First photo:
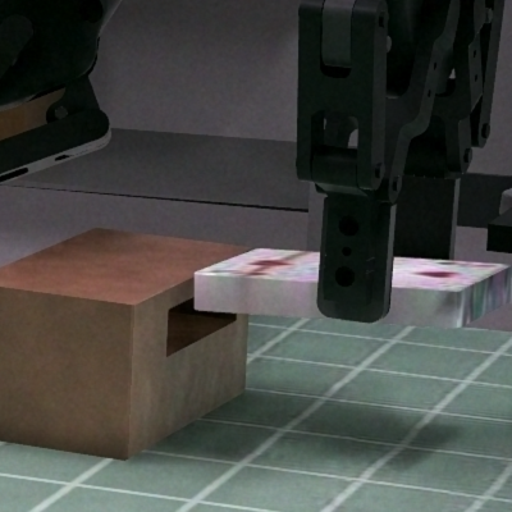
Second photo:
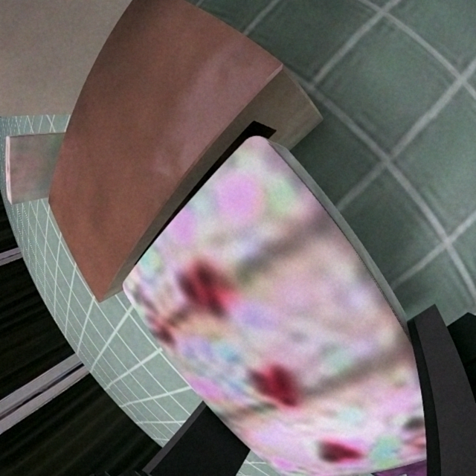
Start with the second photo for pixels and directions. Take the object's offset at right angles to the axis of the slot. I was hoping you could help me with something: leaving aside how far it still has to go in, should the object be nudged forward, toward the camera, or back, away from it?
back
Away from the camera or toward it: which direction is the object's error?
Toward the camera.
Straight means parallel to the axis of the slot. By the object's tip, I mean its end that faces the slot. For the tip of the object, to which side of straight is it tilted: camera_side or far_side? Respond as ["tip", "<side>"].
["tip", "far_side"]
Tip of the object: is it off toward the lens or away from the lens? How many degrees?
Away from the lens, 3°
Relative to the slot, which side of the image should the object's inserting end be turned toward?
Left
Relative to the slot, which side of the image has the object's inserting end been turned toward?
Right
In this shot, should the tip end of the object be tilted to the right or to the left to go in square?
It should be tilted to the left.
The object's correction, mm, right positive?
5.6 mm
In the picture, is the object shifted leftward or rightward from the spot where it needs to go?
It's shifted leftward.
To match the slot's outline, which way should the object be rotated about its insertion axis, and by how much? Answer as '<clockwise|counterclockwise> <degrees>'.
counterclockwise 2
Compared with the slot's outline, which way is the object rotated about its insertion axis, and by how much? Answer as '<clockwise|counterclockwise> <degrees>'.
clockwise 2
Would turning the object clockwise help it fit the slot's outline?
No.
